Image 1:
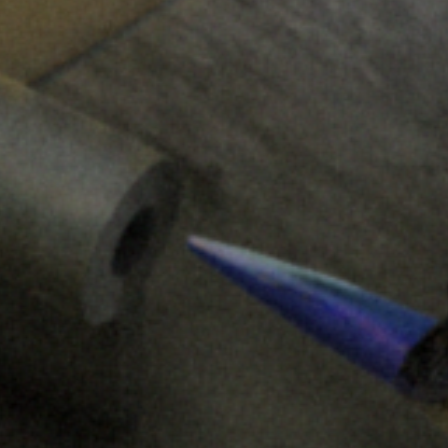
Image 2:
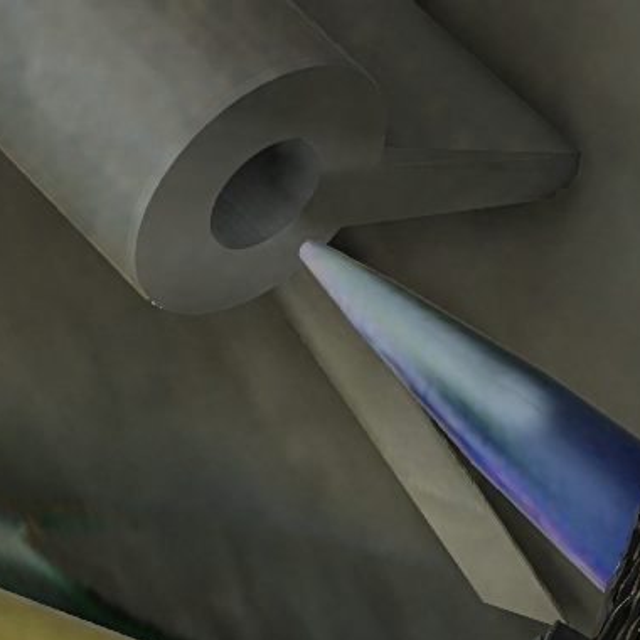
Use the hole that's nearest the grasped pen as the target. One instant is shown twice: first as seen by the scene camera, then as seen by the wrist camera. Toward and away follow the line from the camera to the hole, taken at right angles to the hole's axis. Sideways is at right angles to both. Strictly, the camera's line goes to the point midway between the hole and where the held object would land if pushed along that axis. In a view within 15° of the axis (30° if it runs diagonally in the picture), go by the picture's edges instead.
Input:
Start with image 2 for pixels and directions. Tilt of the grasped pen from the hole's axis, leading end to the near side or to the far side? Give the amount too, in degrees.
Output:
near side, 1°

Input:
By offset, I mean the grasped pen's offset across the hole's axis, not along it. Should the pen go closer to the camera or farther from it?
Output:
Farther

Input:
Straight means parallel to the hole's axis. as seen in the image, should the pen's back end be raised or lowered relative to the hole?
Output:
it should be lowered.
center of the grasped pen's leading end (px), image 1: (188, 240)
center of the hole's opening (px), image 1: (134, 241)
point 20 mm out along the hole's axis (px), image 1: (288, 322)
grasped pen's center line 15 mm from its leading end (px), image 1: (309, 301)
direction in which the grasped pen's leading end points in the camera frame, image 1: [-0.88, -0.37, 0.31]
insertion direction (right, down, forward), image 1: [-0.86, -0.35, 0.37]
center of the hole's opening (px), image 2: (267, 195)
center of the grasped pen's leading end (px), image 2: (305, 246)
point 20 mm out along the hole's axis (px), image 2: (477, 400)
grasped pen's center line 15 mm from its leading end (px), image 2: (484, 396)
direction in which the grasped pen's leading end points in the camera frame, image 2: [-0.75, -0.62, 0.22]
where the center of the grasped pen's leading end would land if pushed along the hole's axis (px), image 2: (239, 181)
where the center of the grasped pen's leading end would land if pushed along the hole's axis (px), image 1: (140, 216)
